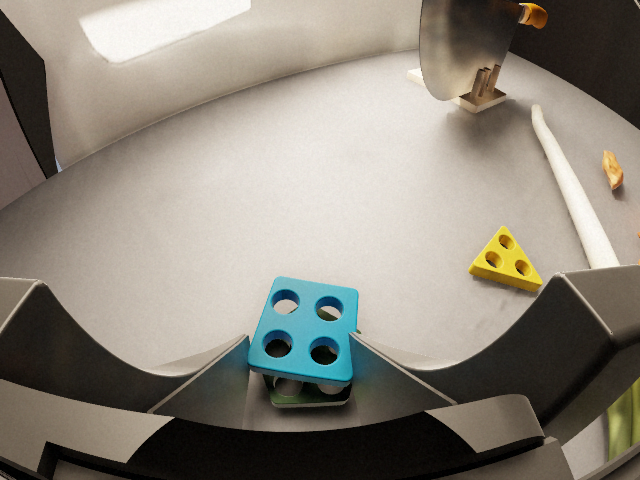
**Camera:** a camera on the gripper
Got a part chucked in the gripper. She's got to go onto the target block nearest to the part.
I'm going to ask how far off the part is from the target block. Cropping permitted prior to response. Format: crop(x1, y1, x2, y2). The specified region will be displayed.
crop(210, 240, 450, 480)
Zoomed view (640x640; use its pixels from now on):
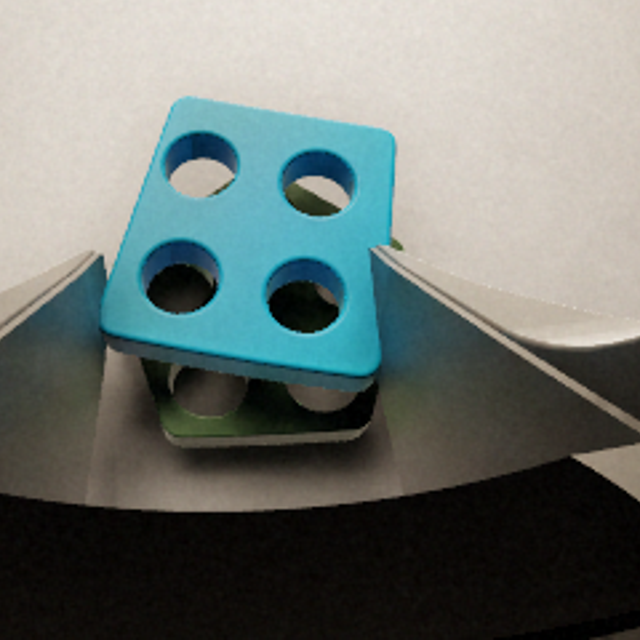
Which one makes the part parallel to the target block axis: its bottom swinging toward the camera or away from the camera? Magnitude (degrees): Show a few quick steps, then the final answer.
If it were straight, the part would be seen about 24° from end-on
It's seen about 25° from end-on
Its upper end leans 25 - 24 = 1° away from the camera, so its bottom points toward the camera
=> Away, 1°
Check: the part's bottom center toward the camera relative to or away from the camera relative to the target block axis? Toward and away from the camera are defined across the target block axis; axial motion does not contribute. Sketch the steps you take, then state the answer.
Bottom at (257, 247), target block at (262, 304)
Gap along the axis ≈ 5.6 mm
Pushed straight on, it lands at (257, 261)
Its miss has a component of 42.2 px away from the camera
Scale that way ≈ 5.43 px/mm
Offset = 42.2 / 5.43 = 7.8 mm
=> Away
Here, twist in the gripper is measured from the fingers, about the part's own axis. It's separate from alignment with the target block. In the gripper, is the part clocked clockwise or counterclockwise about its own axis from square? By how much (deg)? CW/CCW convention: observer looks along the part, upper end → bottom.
Clockwise, 12°
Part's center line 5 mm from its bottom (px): (258, 234)
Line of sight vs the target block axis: 21°
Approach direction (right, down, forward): [-0.06, 0.65, 0.76]
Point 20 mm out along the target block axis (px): (266, 256)
